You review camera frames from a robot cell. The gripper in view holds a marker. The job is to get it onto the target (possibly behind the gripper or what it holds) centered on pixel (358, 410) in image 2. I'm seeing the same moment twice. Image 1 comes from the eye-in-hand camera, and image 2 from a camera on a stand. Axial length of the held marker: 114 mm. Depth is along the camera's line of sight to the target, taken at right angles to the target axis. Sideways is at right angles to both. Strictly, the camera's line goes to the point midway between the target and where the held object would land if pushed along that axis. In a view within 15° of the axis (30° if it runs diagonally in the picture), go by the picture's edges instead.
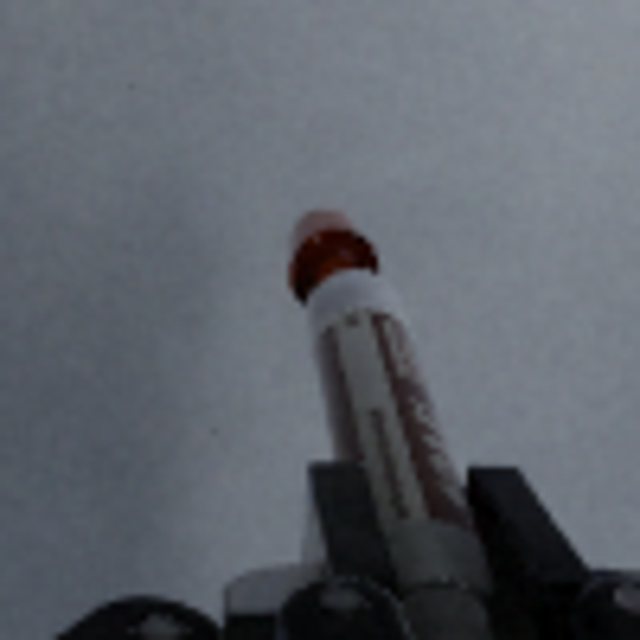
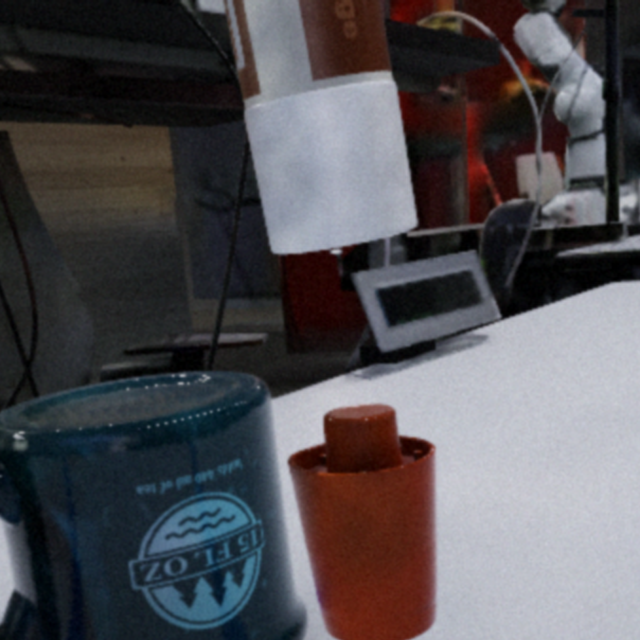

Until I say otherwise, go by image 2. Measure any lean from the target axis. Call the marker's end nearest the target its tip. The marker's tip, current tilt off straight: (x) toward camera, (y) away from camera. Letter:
y

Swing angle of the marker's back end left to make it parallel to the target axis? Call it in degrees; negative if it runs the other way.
-4

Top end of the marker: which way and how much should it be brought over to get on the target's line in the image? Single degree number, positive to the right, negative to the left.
4°
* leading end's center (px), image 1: (352,312)
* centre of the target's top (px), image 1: (338,279)
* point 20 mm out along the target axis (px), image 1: (350,312)
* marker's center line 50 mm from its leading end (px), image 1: (389,451)
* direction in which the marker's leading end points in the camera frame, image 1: [-0.03, -0.49, 0.87]
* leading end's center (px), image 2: (344,239)
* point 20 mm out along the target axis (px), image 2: (342,248)
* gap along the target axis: 21.0 mm
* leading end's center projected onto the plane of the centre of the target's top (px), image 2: (362,410)
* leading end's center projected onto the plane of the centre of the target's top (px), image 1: (339,278)
